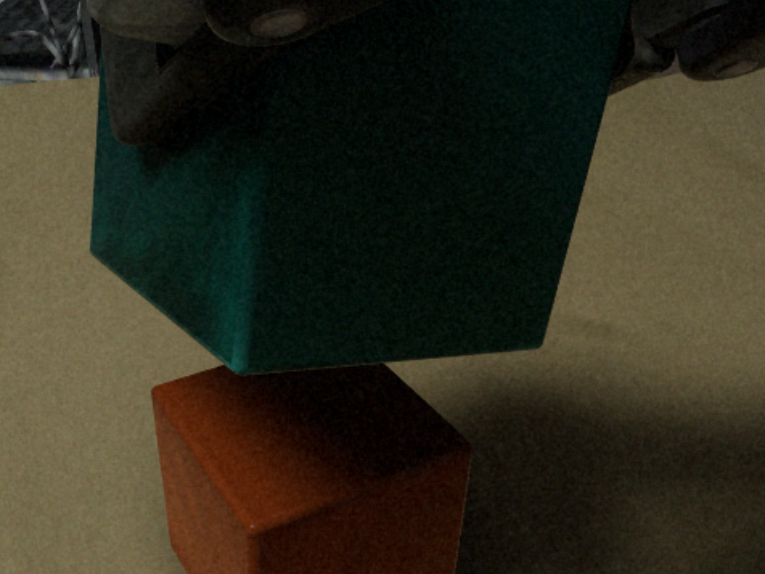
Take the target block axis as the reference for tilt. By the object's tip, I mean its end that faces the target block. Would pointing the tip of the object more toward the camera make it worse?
Yes
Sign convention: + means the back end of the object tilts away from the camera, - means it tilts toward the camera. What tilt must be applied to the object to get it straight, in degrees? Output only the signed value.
-14.4
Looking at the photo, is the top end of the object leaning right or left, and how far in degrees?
Right, 8.8°
